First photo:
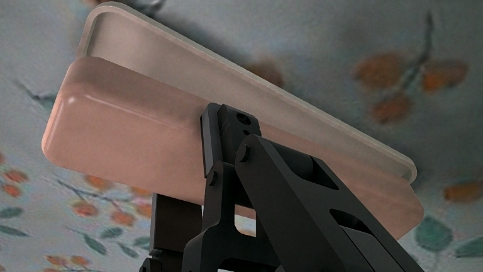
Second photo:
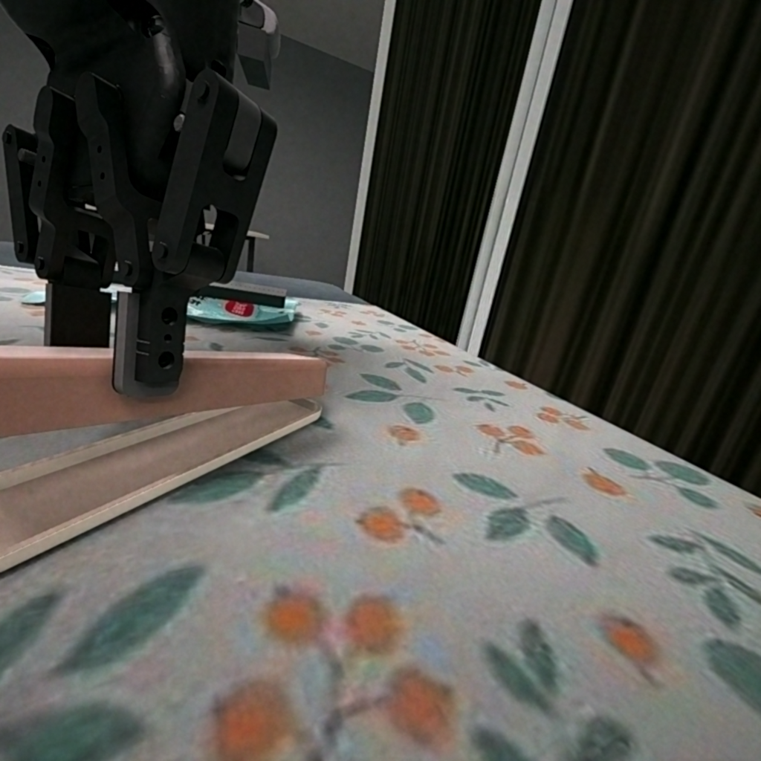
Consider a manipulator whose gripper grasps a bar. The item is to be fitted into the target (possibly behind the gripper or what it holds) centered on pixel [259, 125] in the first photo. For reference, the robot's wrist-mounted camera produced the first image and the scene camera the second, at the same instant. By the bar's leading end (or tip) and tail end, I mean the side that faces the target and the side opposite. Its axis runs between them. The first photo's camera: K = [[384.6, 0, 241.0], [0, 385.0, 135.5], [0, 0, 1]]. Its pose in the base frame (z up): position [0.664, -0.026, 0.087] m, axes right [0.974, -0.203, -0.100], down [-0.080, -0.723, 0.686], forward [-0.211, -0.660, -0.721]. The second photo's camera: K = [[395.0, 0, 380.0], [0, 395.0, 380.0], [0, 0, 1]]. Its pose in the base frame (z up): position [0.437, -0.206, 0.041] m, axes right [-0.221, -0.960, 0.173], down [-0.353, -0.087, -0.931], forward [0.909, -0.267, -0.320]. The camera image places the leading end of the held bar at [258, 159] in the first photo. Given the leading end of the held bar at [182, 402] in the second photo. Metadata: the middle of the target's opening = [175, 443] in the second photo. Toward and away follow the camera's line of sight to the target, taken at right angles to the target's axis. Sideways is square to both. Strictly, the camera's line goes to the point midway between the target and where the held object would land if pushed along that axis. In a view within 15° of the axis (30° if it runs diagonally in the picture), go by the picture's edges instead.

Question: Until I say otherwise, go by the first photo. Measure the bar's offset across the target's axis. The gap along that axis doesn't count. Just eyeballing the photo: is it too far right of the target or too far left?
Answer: It's too far right.
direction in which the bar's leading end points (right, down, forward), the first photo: [-0.12, -0.65, 0.75]
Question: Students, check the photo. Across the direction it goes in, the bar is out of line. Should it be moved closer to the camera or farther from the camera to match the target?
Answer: Closer
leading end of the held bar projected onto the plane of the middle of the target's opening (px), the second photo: [181, 443]
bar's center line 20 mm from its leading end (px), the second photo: [184, 361]
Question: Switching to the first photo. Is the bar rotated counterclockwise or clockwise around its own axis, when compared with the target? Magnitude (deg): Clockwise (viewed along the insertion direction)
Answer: clockwise, 1 degree
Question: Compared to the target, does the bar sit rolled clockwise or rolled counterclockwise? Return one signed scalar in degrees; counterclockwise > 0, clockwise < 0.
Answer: -1
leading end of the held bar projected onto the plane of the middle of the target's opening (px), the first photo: [261, 129]
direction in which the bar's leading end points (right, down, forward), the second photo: [-0.11, 0.99, 0.11]
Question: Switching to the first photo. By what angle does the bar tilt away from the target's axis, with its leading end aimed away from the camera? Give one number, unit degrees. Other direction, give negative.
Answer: 3
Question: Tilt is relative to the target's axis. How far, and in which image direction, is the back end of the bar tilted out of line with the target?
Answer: 13° to the right
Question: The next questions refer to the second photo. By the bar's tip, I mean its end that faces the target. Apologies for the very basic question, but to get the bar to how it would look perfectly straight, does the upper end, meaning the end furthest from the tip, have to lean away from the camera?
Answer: No
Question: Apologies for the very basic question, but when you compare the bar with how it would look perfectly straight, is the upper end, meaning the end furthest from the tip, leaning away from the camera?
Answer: Yes
